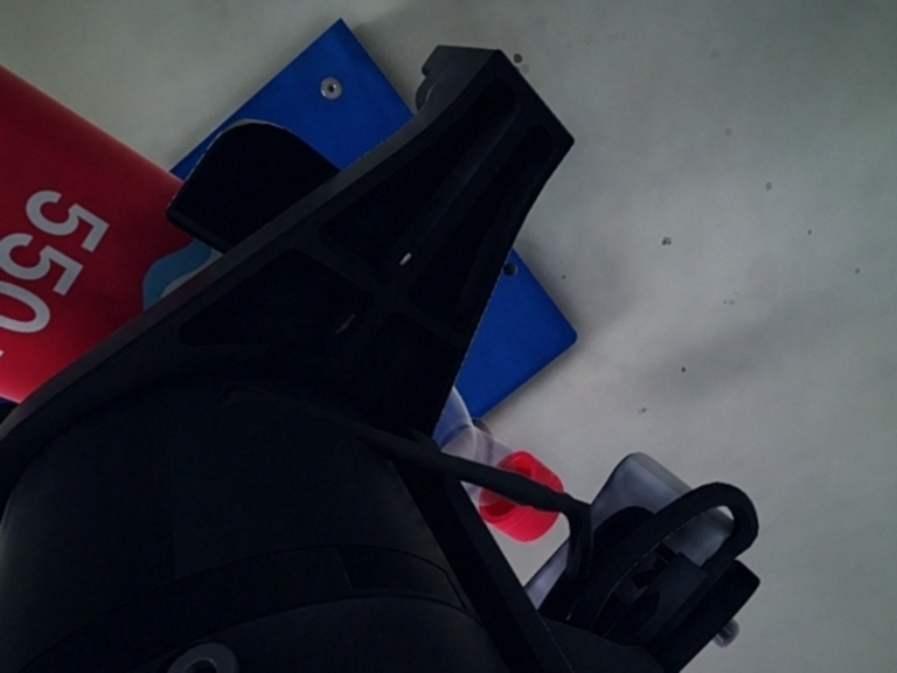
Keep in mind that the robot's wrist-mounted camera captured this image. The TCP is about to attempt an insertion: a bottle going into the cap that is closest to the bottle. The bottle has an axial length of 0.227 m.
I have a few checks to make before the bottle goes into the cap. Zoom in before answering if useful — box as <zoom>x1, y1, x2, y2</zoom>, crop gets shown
<zoom>420, 390, 570, 540</zoom>
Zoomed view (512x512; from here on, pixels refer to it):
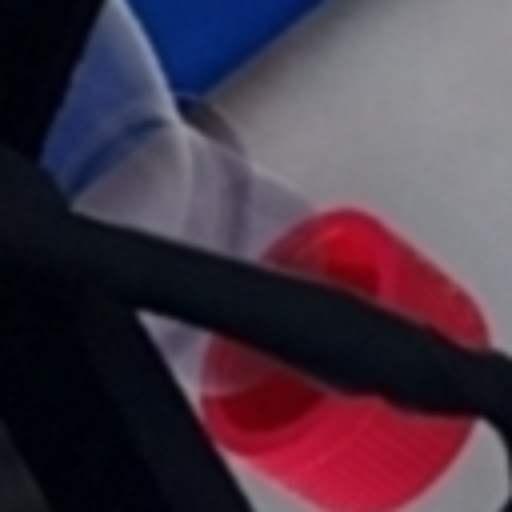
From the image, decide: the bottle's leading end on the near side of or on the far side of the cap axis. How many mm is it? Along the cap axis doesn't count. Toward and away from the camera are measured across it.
near side, 1.7 mm
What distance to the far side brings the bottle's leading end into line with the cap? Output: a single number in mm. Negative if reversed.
1.7
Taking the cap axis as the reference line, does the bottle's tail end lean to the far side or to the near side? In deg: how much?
near side, 14.0°
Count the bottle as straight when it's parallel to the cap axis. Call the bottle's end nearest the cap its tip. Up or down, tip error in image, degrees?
Up 6.9°
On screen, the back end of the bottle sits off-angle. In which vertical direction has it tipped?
Down
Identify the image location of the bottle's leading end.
[237, 283]
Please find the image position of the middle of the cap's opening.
[295, 328]
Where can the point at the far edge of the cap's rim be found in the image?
[246, 292]
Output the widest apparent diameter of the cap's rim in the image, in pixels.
229 px
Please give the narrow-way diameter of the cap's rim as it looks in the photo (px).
127 px
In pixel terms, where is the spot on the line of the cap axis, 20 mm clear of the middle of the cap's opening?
[170, 238]
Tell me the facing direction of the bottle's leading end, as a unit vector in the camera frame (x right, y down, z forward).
[0.69, 0.46, 0.56]
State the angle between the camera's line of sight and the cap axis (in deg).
56.7°
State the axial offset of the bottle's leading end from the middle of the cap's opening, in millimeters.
10.7 mm
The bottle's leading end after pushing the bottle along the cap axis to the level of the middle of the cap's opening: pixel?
[303, 330]
